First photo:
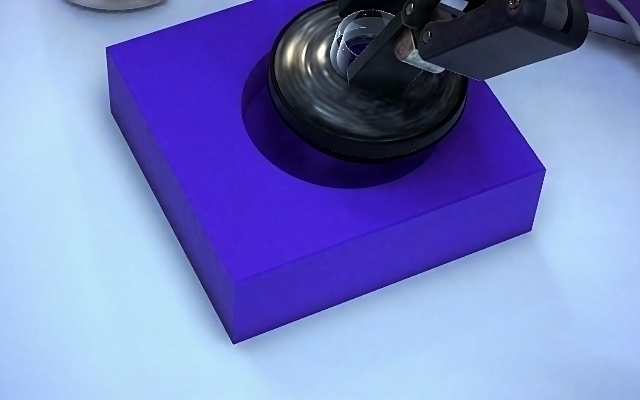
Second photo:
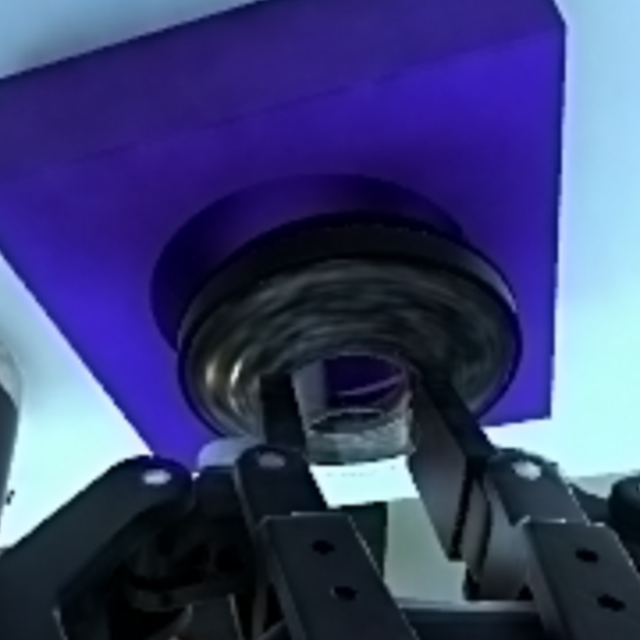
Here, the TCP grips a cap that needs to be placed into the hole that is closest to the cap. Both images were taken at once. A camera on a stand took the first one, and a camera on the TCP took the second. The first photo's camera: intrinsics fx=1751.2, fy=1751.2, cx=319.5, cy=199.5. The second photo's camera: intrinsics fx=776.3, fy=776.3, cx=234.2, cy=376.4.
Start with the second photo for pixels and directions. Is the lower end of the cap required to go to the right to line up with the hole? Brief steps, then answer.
Leading end at [340, 325], hole at [311, 303]
Gap along the axis ≈ 13.2 mm
Pushed straight in, it lands at [336, 284]
Its miss has a component of 26.4 px to the right
Scale that way ≈ 4.01 px/mm
Offset = 26.4 / 4.01 = 6.6 mm
Final answer: no
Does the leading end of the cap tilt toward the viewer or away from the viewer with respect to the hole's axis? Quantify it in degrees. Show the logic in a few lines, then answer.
If it were straight, the cap would be seen about 50° from end-on
It's seen about 49° from end-on
Its tail end leans 50 - 49 = 1° toward the viewer, so its leading end points away from the viewer
Final answer: 1 degree away
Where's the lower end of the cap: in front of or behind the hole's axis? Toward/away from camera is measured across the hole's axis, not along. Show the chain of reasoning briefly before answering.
The second photo: leading end at [340, 325], hole at [311, 303]
The first photo: leading end at [365, 93], hole at [344, 106]
Let g be the gap along the axis, d the offset away from the second photo's camera, and s the offset to the right in the second photo
s ≈ 6.6 mm
In the second photo it looks 5.9 mm out along the axis: 0.75 g + 0.67 d - 0.01 s = 5.9
In the first photo it looks 7.8 mm across the axis (right is positive): -0.93 d + 0.38 s = 7.8
Solving: g = 13.0 mm, d = -5.7 mm
Final answer: in front
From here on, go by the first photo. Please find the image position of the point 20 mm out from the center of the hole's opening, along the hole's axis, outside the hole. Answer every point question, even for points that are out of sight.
[347, 73]
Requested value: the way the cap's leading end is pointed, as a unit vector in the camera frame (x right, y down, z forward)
[-0.07, 0.60, 0.80]
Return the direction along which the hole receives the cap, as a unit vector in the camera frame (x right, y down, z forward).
[-0.05, 0.60, 0.80]
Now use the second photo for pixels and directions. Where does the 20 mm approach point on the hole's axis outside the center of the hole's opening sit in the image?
[316, 365]
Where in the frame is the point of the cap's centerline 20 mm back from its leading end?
[348, 392]
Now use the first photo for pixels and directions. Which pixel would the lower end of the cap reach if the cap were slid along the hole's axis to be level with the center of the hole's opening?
[363, 115]
